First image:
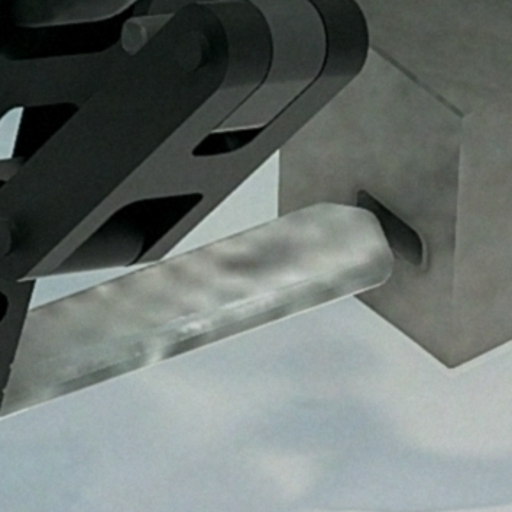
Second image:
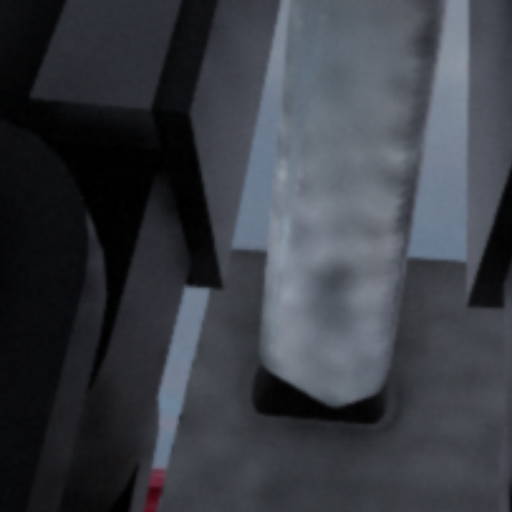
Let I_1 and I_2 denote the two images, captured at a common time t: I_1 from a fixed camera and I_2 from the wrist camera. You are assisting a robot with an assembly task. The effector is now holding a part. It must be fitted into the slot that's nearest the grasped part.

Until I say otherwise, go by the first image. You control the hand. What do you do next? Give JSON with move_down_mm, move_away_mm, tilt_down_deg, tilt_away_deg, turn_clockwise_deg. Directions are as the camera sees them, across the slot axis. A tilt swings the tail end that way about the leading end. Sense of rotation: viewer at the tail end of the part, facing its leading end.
{"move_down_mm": 0.2, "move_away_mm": -0.3, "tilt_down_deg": 3, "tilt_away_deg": 3, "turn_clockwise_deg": -15}
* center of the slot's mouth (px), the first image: (389, 227)
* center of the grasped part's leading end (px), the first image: (379, 230)
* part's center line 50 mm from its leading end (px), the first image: (112, 329)
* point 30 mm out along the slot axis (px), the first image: (230, 296)
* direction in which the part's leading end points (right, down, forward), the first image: [0.78, -0.31, 0.54]
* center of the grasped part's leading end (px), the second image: (324, 382)
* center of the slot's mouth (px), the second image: (320, 390)
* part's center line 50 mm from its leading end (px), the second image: (354, 107)
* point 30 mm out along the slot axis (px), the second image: (340, 223)
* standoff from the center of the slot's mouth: 0.2 cm
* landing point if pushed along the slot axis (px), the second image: (323, 390)
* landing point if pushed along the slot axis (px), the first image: (387, 226)
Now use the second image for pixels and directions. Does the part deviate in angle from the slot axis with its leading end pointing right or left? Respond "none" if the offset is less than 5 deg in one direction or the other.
none
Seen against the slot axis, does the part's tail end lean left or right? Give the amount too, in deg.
left, 0.4 deg
